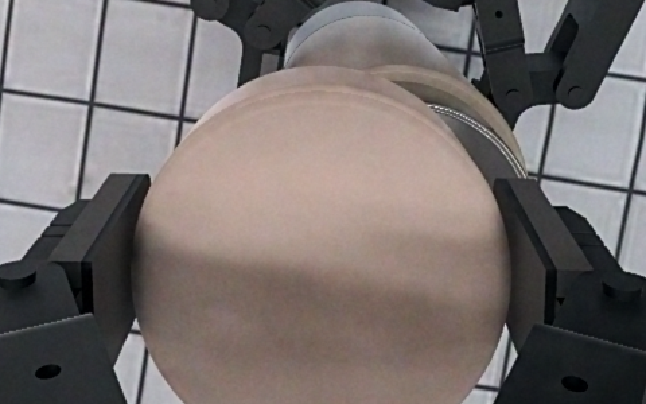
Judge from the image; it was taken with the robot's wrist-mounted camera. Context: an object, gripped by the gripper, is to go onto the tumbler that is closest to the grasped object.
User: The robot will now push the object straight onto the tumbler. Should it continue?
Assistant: Not yet. Swing the object's tail end 3° further from the camera, pivoting on its leading end. Shift the object 16.7 mm to the right and 8.8 mm further from the camera. Then slide it straight on.
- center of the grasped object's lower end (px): (320, 227)
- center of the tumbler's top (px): (405, 231)
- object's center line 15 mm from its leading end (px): (320, 255)
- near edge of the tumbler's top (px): (382, 100)
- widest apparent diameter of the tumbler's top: 269 px
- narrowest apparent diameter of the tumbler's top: 259 px
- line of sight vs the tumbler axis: 23°
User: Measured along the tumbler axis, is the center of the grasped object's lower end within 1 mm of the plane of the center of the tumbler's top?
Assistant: no
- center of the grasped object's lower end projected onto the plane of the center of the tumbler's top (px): (320, 204)
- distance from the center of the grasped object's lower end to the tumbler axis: 18.9 mm
